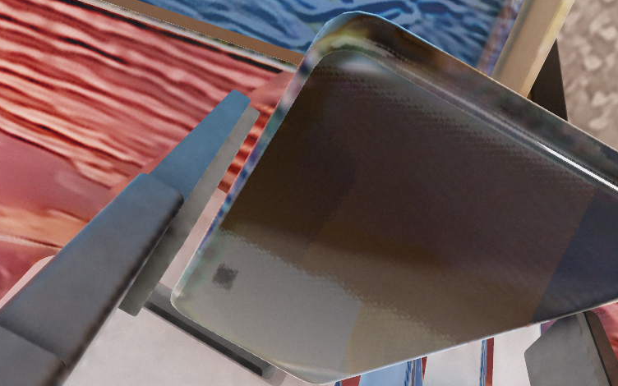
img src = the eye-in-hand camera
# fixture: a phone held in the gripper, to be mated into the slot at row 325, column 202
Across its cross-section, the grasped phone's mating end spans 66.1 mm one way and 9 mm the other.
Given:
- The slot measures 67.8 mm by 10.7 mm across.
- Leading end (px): (246, 338)
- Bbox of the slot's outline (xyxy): [119, 269, 281, 381]
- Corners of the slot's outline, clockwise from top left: (135, 269), (281, 357), (269, 381), (119, 292)
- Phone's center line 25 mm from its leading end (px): (268, 322)
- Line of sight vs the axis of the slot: 22 degrees
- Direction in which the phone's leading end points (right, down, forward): [-0.43, 0.47, 0.77]
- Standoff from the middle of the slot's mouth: 22.0 mm
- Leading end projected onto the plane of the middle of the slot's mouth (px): (229, 354)
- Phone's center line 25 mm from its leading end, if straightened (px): (269, 316)
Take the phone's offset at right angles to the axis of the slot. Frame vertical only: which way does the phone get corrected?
Toward the top
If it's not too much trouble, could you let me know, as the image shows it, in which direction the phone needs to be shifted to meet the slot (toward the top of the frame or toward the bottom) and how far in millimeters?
Toward the top of the frame, 9.6 mm
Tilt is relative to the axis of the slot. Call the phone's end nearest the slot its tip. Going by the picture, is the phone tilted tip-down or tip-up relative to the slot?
tip-up
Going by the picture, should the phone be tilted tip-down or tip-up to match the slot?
tip-down
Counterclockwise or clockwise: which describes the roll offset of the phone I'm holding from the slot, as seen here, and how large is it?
Counterclockwise, 3°.
